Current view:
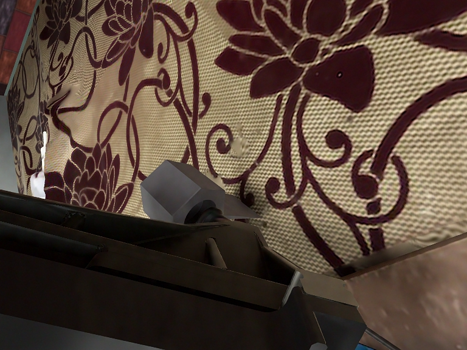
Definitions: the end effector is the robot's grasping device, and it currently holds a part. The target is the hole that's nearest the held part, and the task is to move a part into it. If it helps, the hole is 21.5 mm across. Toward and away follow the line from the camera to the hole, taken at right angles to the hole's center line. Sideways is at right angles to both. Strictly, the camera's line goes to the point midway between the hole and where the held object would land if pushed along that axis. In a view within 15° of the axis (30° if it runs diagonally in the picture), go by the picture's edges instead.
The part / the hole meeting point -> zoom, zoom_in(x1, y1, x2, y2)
zoom_in(150, 170, 250, 270)
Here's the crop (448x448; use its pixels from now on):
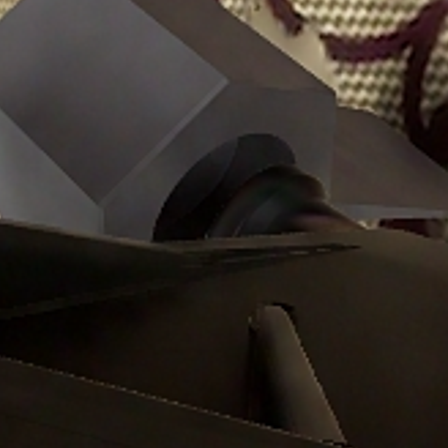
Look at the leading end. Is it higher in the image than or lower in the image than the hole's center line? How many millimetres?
Higher, 0.5 mm
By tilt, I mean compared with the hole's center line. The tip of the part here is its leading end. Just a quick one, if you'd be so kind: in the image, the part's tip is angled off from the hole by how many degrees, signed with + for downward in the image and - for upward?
+6.6°
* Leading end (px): (252, 228)
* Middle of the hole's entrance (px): (226, 210)
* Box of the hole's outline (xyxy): [151, 133, 296, 286]
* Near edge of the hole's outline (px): (185, 173)
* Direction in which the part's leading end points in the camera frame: [-0.76, -0.40, 0.51]
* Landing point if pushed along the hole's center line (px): (228, 206)
